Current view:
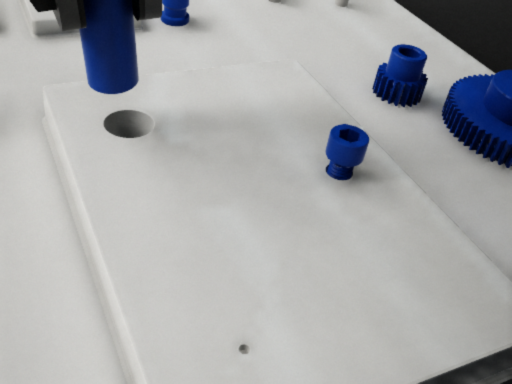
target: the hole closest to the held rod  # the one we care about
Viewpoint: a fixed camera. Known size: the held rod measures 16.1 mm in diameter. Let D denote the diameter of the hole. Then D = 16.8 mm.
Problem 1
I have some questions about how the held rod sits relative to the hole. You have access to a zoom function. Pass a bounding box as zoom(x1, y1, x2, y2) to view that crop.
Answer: zoom(10, 0, 200, 190)
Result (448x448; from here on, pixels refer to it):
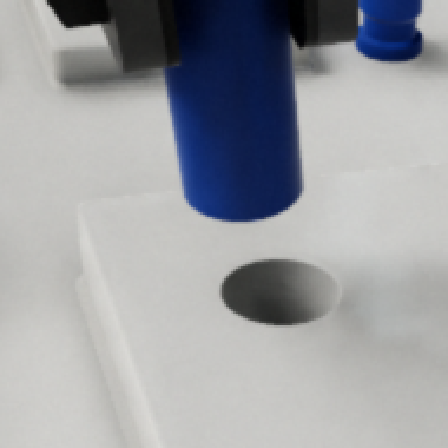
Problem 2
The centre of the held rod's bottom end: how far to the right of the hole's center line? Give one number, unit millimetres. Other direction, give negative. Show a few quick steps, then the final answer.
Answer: Lower end at [244, 189], hole at [281, 290]
Gap along the axis ≈ 16.4 mm
Pushed straight in, it lands at [247, 289]
Its miss has a component of 34.2 px to the left
Scale that way ≈ 7.1 px/mm
Offset = 34.2 / 7.1 = 4.8 mm
=> -4.8
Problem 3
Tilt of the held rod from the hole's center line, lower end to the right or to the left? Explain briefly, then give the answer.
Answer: Lower end at [244, 189]
20 mm back along its center line: [227, 57]
If it were straight, that would be at [239, 51]
The difference has a component of 11.9 px to the left
At about 8.12 px/mm, that's 11.9 / 8.12 = 1.5 mm
Its back end leans asin(1.5 / 20) = 4° that way, so its lower end points to the right
=> right
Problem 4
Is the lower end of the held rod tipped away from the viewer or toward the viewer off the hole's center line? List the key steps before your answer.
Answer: Lower end at [244, 189]
20 mm back along its center line: [227, 57]
If it were straight, that would be at [239, 51]
The difference has a component of 5.8 px toward the viewer
At about 3.46 px/mm, that's 5.8 / 3.46 = 1.7 mm
Its back end leans asin(1.7 / 20) = 5° that way, so its lower end points away from the viewer
=> away
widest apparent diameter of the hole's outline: 119 px
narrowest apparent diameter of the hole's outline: 66 px
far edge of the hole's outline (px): [280, 258]
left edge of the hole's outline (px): [220, 290]
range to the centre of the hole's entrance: 20.8 cm
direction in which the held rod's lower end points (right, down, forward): [-0.07, 0.70, 0.71]
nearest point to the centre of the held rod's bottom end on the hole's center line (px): [280, 191]
